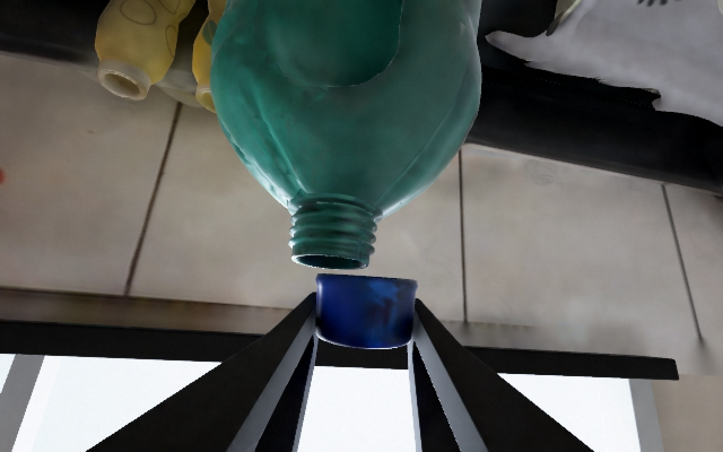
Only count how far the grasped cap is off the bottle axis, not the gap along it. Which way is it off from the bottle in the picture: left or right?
Right
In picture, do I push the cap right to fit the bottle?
No
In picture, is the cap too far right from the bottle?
Yes
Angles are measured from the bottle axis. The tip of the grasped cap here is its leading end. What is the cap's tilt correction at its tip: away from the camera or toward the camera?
The tip needs 9° away from the camera.
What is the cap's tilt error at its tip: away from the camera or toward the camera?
The tip is off by 9° toward the camera.
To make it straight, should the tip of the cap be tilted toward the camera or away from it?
The tip should be tilted 9° away from the camera.
